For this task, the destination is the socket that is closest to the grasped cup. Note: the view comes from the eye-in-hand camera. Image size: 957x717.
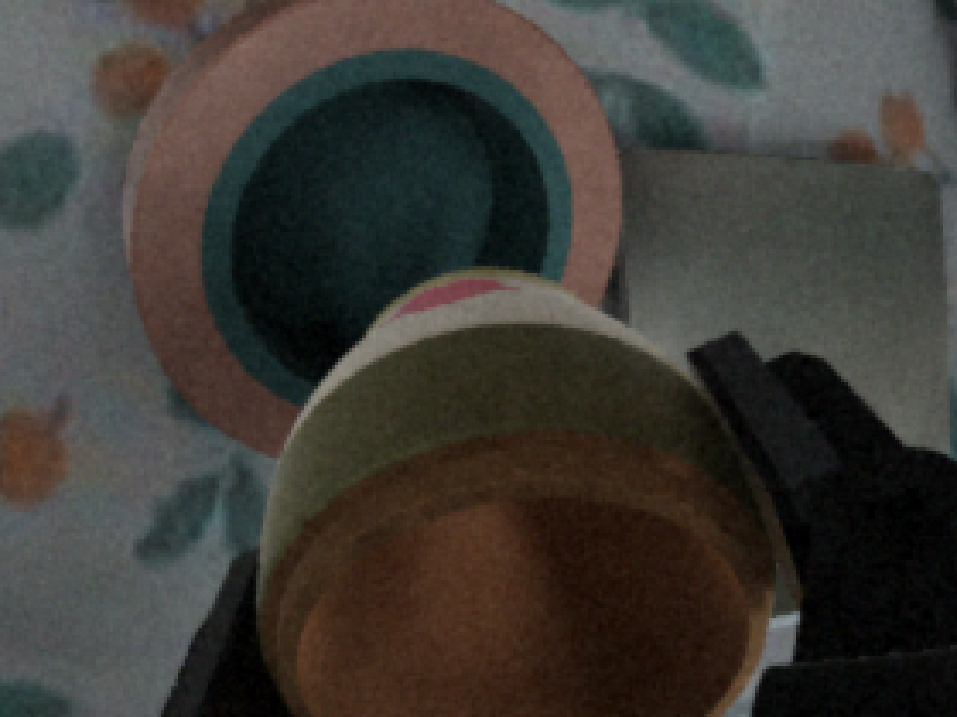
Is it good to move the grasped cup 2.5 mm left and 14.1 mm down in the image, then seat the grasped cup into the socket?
Not yet. That move goes the wrong way. Swing the grasped cup's tail end 20 degrees right and 4 degrees up in the image, pivoting on its leading end. Shift the grasped cup 2.5 mm left and 14.1 mm up in the image. Then slide it straight in.

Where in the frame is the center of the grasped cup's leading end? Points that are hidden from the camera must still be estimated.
(484, 387)

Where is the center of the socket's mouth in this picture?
(399, 245)

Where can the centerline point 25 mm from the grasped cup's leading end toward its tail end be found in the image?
(500, 489)

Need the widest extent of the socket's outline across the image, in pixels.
335

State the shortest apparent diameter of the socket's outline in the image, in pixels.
298

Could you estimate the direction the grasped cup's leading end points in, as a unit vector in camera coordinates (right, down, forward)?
[-0.07, -0.65, 0.75]

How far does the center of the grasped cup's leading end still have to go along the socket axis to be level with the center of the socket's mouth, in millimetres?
29.7 mm

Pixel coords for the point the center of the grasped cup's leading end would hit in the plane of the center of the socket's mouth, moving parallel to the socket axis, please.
(415, 317)
